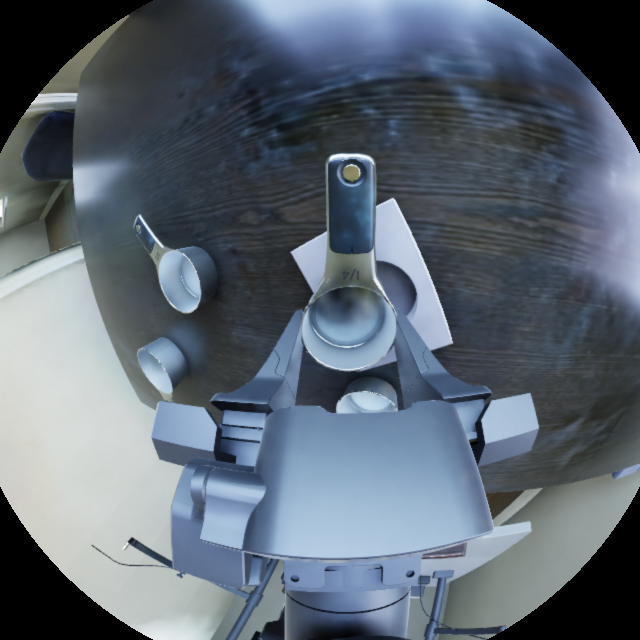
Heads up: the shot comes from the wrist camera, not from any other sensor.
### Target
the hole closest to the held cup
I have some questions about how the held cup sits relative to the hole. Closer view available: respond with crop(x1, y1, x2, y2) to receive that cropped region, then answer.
crop(280, 200, 490, 410)
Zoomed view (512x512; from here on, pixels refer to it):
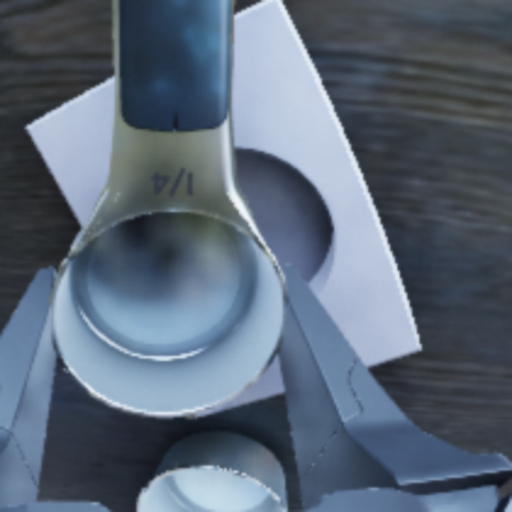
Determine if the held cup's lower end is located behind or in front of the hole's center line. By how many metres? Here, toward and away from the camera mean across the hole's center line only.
0.0123 m behind
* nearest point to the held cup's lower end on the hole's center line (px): (231, 262)
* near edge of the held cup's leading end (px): (196, 189)
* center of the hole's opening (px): (236, 244)
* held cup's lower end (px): (163, 277)
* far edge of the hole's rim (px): (201, 322)
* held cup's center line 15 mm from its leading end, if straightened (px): (151, 300)
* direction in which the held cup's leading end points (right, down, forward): [0.04, -0.45, 0.89]
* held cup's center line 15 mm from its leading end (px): (167, 302)
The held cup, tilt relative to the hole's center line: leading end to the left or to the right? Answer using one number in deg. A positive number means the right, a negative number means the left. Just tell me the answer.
-16
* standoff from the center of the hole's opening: 0.0139 m
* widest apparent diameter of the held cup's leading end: 190 px
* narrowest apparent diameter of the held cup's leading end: 172 px
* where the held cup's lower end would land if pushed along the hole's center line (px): (173, 258)
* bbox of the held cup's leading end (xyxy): [67, 185, 257, 357]
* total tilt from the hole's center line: 16°
